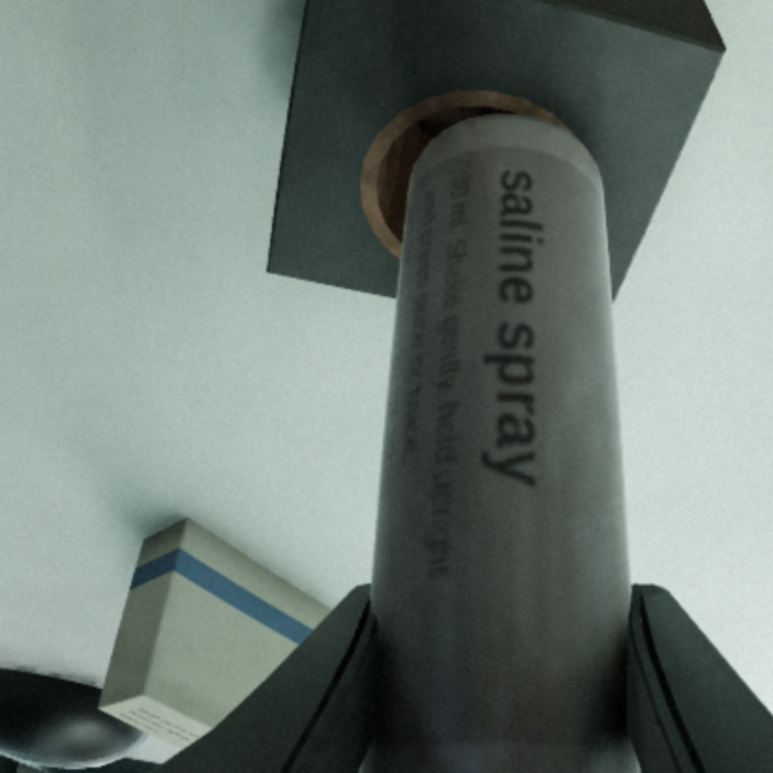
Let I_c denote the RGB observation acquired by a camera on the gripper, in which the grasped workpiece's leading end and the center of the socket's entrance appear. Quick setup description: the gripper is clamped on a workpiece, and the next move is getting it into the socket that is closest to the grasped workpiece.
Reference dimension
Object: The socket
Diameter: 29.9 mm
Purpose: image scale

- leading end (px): [505, 178]
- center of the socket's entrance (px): [476, 194]
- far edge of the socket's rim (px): [474, 273]
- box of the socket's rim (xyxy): [376, 106, 578, 272]
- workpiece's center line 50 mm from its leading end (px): [501, 498]
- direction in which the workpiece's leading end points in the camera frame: [0.00, -0.80, 0.60]
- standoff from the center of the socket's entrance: 2 mm
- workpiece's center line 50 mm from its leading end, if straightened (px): [502, 448]
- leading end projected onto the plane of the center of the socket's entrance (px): [506, 170]
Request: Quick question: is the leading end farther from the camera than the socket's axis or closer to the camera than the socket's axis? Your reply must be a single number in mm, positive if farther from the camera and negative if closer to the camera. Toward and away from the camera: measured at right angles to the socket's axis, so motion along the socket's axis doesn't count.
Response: -4
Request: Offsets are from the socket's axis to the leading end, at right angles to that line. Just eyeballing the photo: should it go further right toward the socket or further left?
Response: It should go further left.
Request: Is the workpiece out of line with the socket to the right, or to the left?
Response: right
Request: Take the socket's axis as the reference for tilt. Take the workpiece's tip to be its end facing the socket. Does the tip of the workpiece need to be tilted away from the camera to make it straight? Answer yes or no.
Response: yes
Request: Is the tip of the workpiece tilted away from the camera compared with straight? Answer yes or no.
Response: no
